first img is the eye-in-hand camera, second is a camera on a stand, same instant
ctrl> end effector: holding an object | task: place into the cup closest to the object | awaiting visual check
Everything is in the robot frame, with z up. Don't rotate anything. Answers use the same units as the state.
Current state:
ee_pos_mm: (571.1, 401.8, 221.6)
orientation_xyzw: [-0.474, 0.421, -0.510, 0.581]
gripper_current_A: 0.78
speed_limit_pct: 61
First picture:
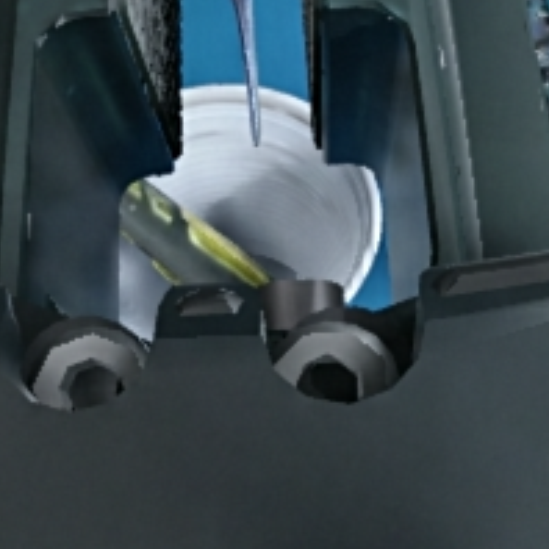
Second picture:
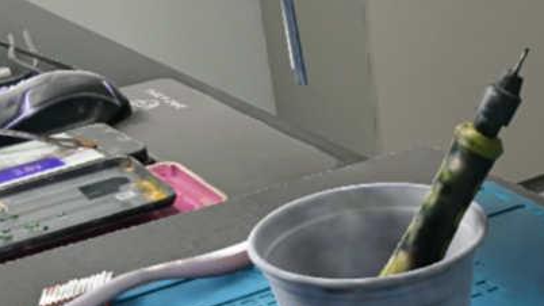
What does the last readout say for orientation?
[-0.474, 0.421, -0.510, 0.581]
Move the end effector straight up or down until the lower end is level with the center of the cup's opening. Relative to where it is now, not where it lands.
(0.0, 0.0, -42.2)
